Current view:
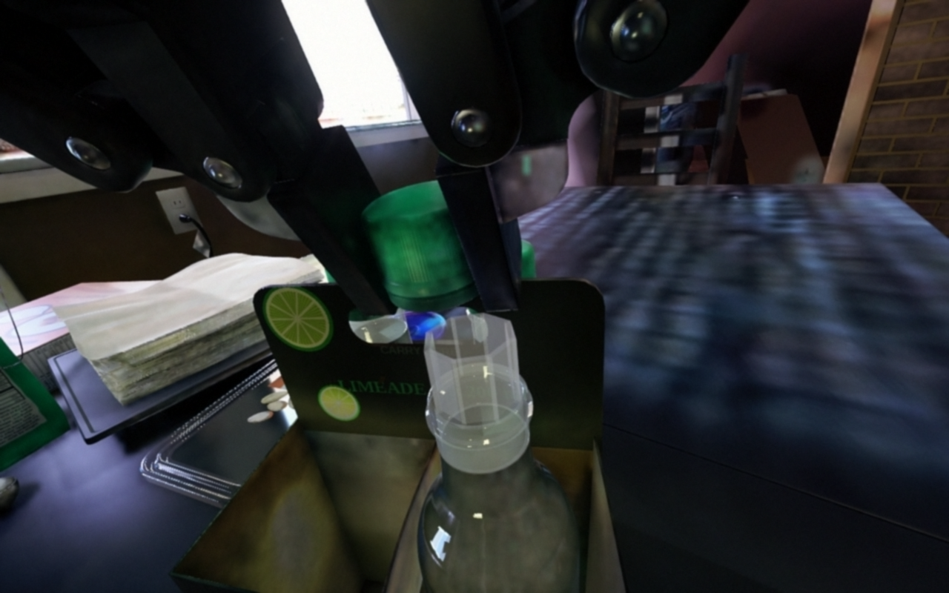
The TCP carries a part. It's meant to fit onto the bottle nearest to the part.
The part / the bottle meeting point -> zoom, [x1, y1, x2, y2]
[310, 190, 580, 460]
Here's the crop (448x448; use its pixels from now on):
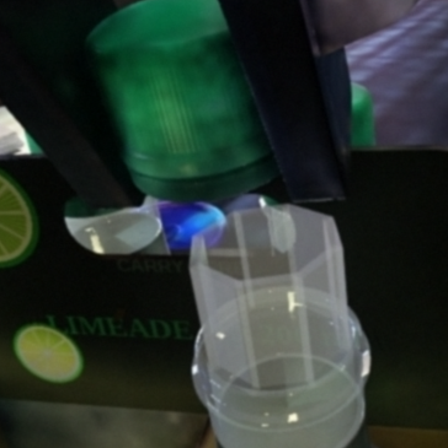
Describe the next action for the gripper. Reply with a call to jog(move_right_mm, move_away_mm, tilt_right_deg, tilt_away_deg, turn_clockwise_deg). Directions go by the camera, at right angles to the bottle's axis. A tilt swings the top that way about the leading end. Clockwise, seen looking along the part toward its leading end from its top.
jog(4.4, -12.2, 4, 7, 0)
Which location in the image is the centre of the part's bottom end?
(217, 151)
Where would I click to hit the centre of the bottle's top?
(263, 240)
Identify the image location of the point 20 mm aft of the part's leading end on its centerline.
(182, 18)
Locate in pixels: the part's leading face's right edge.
(303, 132)
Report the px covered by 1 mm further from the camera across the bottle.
3.9
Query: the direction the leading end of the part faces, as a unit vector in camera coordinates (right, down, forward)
[0.18, 0.83, 0.54]
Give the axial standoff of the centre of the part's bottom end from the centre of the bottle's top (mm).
8.7 mm
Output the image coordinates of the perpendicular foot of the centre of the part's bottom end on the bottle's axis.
(255, 182)
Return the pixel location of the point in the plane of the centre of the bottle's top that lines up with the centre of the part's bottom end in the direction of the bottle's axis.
(226, 204)
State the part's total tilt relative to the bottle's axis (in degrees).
9°
